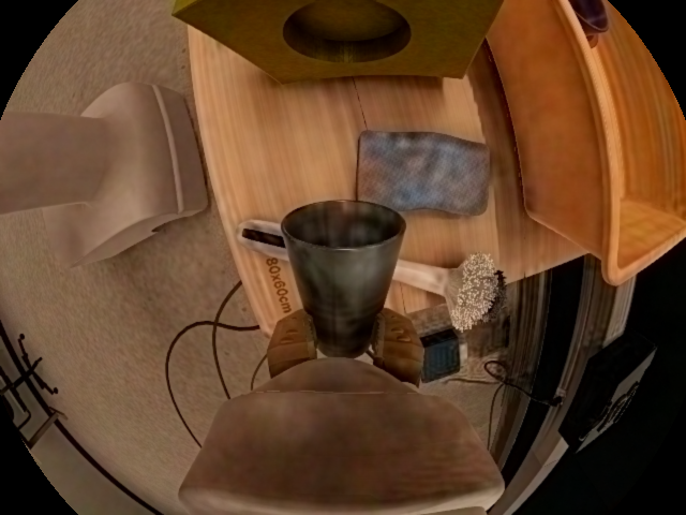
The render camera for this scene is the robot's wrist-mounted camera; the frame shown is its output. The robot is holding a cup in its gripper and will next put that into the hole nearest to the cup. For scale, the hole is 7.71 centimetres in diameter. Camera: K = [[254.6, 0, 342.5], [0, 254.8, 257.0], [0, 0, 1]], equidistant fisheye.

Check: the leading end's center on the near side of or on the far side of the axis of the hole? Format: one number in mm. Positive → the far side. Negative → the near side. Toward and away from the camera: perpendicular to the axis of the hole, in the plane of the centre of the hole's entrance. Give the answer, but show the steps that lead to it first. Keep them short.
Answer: Leading end at [343, 218], hole at [346, 36]
Gap along the axis ≈ 114.4 mm
Pushed straight in, it lands at [345, 42]
Its miss has a component of 6.9 px to the far side
Scale that way ≈ 0.79 px/mm
Offset = 6.9 / 0.79 = 8.7 mm
=> 8.7
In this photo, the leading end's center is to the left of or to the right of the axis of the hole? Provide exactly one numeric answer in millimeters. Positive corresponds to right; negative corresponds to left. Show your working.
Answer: Leading end at [343, 218], hole at [346, 36]
Gap along the axis ≈ 114.4 mm
Pushed straight in, it lands at [345, 42]
Its miss has a component of 1.1 px left
Scale that way ≈ 1.65 px/mm
Offset = 1.1 / 1.65 = 0.7 mm
=> -0.7
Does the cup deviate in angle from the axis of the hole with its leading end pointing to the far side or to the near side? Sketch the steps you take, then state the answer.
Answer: If it were straight, the cup would be seen about 97° from end-on
It's seen about 111° from end-on
Its tail end leans 111 - 97 = 14° to the far side, so its leading end points to the near side
=> near side
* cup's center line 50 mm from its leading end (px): [343, 286]
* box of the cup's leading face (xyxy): [280, 199, 406, 248]
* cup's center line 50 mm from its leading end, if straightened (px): [342, 295]
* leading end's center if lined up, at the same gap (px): [344, 220]
